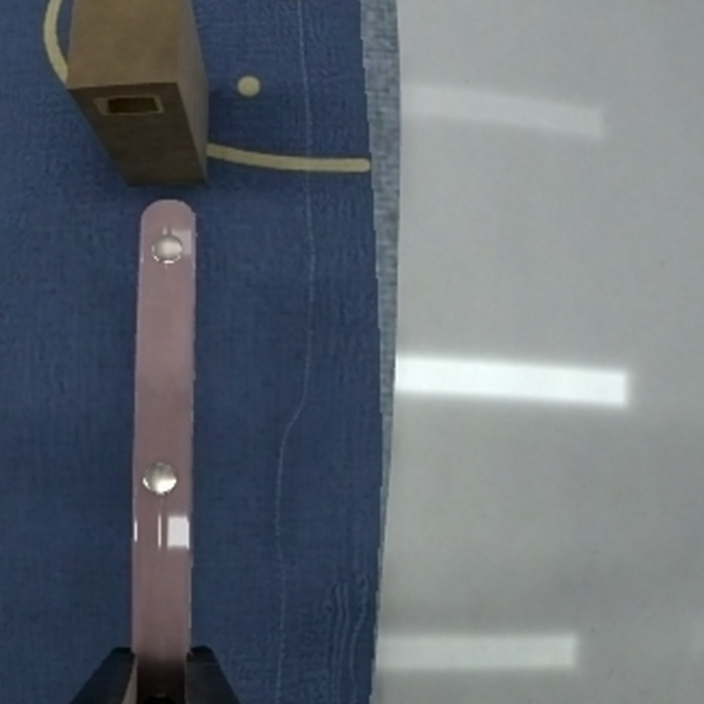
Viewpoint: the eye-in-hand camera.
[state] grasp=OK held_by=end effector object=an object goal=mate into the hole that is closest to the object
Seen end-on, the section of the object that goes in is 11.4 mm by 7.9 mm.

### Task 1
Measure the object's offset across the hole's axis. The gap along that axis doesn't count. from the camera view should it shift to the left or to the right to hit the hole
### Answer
to the left

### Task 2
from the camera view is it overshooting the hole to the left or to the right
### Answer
to the right

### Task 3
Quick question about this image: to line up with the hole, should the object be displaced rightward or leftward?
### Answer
It should be displaced leftward.

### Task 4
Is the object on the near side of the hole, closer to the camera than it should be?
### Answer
Yes

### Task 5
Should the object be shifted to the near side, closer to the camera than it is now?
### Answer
No

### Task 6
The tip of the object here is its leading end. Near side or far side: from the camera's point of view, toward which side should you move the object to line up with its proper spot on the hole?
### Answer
Far side

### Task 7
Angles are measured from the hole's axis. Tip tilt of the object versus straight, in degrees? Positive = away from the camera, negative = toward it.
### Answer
+7°

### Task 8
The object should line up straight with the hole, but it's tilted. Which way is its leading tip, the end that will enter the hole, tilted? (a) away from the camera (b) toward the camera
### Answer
a

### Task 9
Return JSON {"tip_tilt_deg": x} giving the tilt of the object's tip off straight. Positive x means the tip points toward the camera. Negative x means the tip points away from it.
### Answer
{"tip_tilt_deg": -7}
